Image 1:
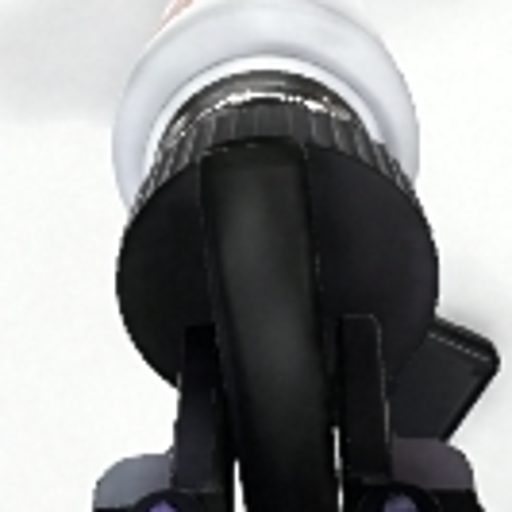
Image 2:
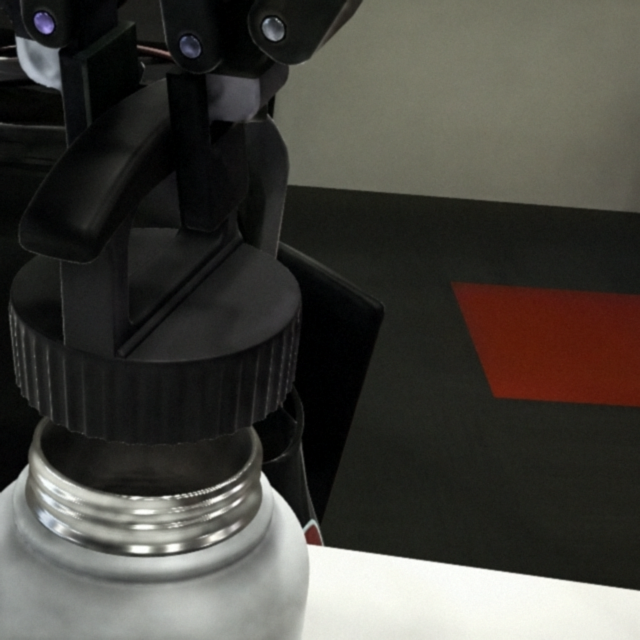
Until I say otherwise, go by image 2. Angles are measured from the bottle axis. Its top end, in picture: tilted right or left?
left
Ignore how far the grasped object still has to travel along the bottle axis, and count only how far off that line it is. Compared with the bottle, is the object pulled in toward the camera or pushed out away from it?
Pulled in
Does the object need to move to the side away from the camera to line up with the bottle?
Yes
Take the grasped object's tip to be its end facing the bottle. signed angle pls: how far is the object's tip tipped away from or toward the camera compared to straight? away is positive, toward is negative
+4°
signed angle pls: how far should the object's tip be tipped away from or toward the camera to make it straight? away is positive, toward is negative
-4°
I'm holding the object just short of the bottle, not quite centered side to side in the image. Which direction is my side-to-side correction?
Leftward.
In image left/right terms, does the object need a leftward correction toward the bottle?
Yes
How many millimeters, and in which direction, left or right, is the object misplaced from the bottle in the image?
1.5 mm, right
